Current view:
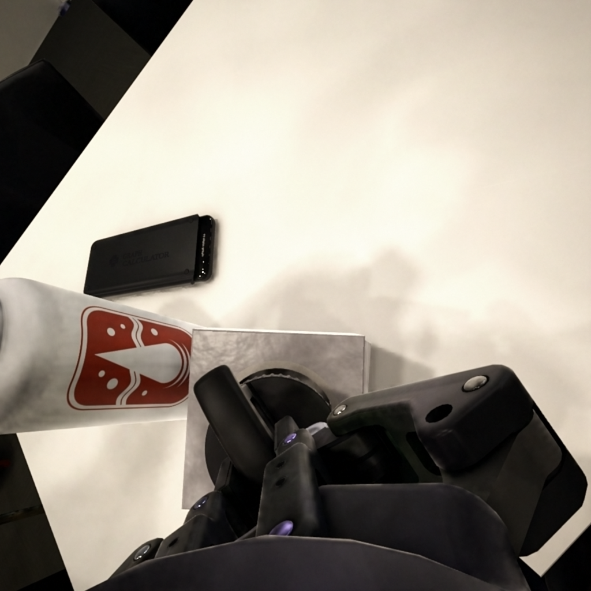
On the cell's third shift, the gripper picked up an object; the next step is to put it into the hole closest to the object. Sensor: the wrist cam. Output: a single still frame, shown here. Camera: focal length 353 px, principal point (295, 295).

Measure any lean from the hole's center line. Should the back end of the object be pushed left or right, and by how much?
Left, 2.0°
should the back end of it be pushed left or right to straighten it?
left
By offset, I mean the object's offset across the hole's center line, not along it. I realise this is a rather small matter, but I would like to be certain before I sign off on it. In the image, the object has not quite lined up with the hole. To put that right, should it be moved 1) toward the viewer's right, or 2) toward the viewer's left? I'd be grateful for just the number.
1
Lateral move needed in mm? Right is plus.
0.9 mm
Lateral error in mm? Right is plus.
-0.9 mm
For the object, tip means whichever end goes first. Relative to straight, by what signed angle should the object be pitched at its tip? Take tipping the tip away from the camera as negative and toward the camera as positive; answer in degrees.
+3.9°
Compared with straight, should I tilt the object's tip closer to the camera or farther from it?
Closer to the camera.
